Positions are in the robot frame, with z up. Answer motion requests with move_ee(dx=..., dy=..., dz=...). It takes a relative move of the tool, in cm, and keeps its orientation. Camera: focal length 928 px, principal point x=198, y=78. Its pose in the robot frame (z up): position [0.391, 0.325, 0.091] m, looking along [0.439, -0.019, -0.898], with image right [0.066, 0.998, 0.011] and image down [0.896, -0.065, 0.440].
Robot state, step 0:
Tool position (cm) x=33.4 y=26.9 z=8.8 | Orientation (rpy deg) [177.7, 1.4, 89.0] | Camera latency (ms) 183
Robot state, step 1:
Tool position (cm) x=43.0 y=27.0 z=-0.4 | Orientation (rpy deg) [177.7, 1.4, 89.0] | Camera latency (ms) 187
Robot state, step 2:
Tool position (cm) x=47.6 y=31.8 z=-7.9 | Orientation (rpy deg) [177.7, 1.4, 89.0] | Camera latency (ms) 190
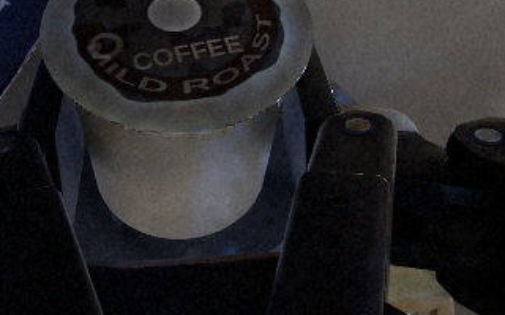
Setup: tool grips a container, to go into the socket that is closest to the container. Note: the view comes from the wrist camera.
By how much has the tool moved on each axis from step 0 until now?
x=14.2 y=4.9 z=-16.7
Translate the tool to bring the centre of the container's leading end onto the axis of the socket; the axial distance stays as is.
move_ee(dx=0.0, dy=0.6, dz=0.0)
